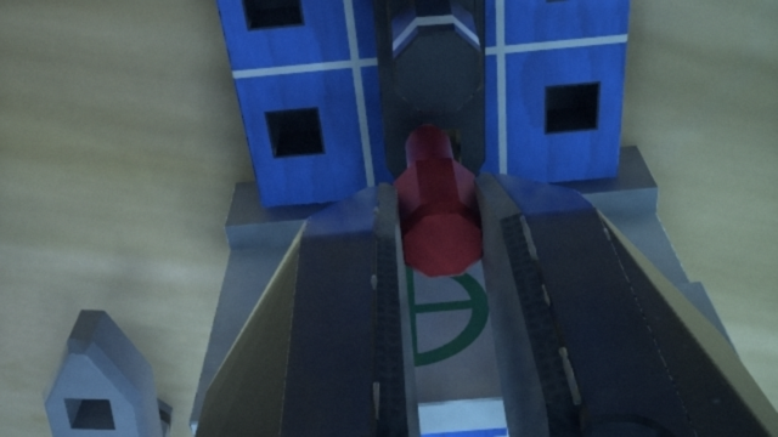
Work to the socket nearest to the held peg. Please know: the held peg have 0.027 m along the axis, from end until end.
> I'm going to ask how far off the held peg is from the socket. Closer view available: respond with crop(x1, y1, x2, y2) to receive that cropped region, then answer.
crop(330, 50, 610, 330)
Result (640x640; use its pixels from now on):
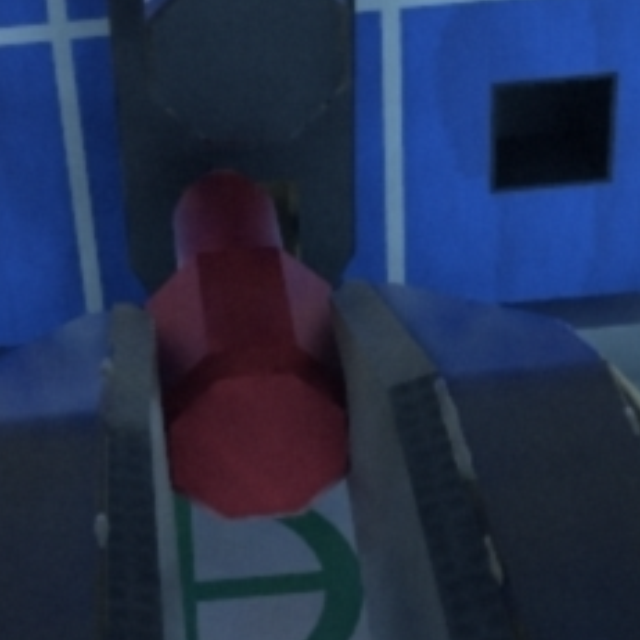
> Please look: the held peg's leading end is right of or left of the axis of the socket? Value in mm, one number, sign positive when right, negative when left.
-1
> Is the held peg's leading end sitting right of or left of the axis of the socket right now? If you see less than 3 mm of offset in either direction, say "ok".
ok
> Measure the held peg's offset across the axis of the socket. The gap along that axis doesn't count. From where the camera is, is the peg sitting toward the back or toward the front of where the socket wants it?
front
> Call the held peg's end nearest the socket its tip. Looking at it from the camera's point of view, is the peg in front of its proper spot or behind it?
front
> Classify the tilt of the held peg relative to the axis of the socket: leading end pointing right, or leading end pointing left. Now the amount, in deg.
Left, 1°
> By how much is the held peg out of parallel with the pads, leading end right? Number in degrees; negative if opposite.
0
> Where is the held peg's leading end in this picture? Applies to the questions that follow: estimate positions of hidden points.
(221, 196)
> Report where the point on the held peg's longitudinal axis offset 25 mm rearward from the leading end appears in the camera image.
(255, 425)
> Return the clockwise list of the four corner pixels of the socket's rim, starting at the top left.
(179, 186), (298, 179), (301, 280), (185, 288)
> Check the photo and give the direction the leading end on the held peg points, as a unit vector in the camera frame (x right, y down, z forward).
[-0.03, -0.57, 0.82]
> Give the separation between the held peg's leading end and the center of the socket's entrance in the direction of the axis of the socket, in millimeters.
1 mm
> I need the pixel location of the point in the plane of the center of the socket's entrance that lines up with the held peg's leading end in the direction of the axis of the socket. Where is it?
(220, 187)
